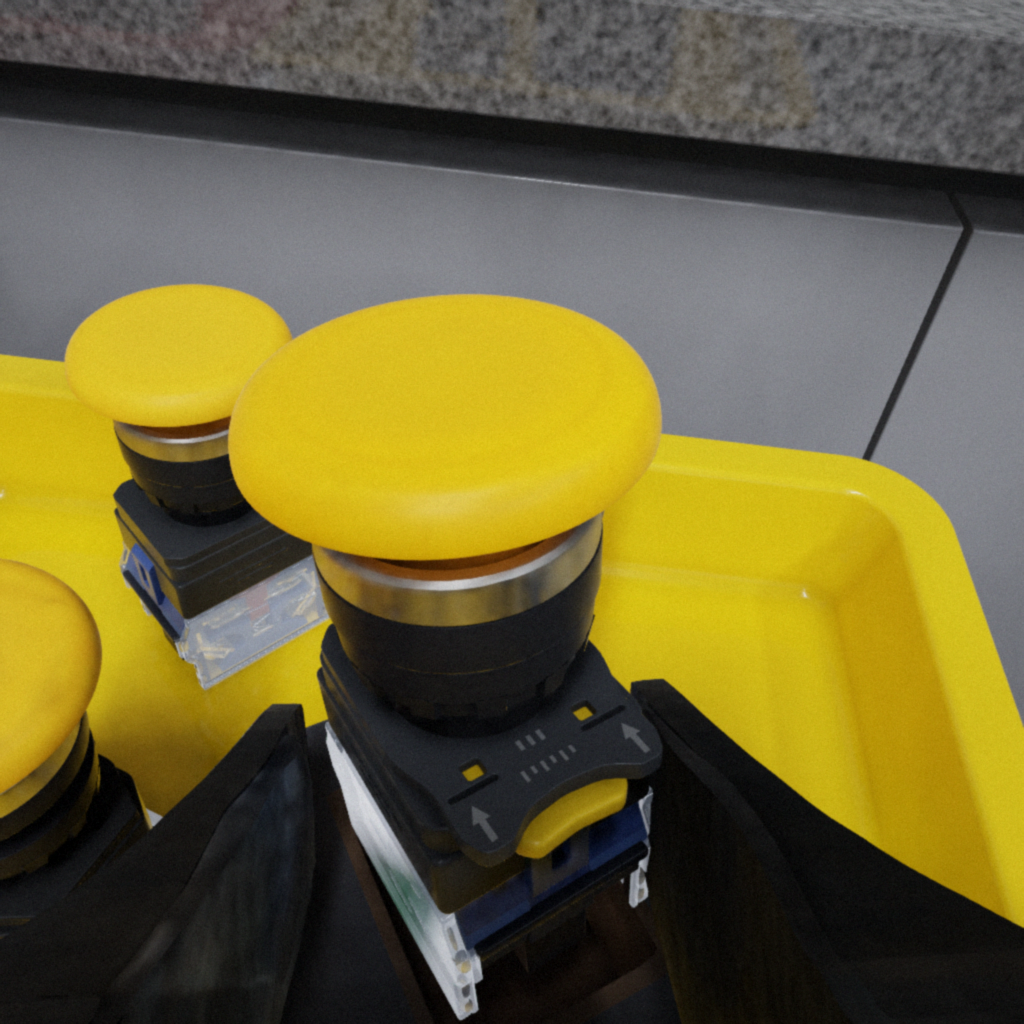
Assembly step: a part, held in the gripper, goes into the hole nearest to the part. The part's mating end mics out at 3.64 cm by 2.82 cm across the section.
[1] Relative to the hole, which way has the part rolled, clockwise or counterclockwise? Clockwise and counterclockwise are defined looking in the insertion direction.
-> counterclockwise
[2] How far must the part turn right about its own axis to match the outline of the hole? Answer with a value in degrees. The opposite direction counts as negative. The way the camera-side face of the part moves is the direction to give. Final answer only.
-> -4
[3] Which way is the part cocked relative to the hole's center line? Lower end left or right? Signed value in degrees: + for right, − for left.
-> 7
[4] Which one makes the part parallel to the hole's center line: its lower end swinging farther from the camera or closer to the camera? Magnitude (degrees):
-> farther, 6 deg
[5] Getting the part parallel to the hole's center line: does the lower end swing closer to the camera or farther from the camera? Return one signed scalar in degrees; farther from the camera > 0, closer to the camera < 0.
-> 6
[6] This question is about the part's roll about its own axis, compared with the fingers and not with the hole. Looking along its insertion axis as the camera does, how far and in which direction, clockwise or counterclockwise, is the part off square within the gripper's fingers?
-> It's 28° counterclockwise off square in the fingers.
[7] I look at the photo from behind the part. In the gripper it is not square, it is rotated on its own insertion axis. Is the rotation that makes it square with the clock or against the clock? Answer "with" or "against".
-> with
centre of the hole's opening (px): [494, 874]
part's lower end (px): [493, 860]
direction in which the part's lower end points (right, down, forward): [0.05, 0.79, 0.61]
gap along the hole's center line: 4.7 mm
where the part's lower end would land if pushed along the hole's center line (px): [491, 875]
